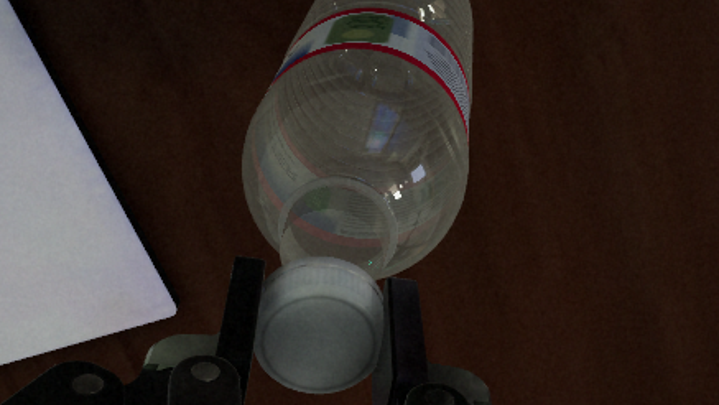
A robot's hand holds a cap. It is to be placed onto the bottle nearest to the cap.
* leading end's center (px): (319, 311)
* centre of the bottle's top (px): (331, 255)
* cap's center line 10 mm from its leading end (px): (318, 339)
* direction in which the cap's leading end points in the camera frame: [-0.03, -0.43, 0.90]
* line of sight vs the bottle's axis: 32.2°

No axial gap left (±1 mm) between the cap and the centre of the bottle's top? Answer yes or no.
no
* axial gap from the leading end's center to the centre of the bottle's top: 17 mm
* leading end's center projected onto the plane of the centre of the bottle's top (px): (330, 270)
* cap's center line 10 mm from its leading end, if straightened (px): (312, 338)

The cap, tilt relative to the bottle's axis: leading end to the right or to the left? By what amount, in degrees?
left, 7.1°

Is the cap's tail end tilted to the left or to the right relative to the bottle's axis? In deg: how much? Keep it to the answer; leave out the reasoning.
right, 7.1°

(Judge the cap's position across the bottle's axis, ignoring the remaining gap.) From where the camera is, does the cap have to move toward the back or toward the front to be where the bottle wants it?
front
